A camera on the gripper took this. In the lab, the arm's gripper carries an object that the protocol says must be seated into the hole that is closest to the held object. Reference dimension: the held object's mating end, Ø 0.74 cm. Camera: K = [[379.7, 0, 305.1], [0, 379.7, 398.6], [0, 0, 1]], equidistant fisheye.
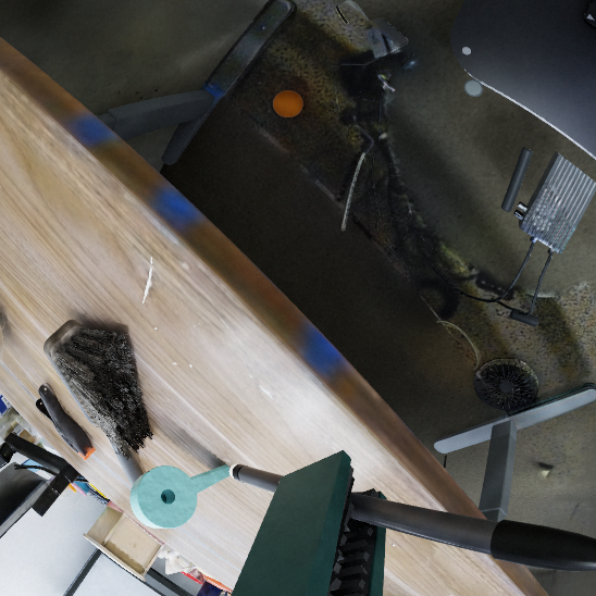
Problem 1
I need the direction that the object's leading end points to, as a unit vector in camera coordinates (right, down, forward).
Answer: [-0.59, 0.03, 0.81]
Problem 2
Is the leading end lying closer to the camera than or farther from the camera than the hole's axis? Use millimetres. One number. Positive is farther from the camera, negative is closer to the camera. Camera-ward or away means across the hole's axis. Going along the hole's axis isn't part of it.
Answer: -1.5
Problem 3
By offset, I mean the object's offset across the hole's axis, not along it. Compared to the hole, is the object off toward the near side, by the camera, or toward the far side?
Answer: Toward the near side, 1.5 mm.
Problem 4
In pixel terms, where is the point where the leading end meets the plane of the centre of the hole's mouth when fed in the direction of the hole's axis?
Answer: (165, 494)
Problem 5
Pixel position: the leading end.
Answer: (234, 470)
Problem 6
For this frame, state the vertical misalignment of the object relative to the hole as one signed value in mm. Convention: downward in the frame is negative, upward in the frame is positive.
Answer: +2.5 mm
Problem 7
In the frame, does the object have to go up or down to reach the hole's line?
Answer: It has to go down in the frame.
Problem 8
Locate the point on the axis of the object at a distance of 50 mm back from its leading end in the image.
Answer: (299, 490)
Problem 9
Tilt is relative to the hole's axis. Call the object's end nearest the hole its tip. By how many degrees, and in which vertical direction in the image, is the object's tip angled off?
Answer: 15.5° up
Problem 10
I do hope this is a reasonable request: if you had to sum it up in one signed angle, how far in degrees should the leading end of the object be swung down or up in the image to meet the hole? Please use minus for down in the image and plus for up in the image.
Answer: -15.5°
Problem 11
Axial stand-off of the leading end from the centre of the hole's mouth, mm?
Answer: Can't tell exactly at this size: about 104 to 134 mm. A closer look would settle it.
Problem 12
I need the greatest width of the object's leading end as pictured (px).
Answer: 14 px
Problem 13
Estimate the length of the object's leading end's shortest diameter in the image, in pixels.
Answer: 12 px
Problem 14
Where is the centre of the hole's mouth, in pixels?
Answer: (168, 496)
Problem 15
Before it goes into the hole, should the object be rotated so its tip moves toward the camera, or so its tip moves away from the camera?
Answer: It should be rotated so its tip moves toward the camera.
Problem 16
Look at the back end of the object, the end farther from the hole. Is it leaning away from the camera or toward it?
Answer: Toward it
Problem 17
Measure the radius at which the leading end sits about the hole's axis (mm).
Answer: 2.9 mm
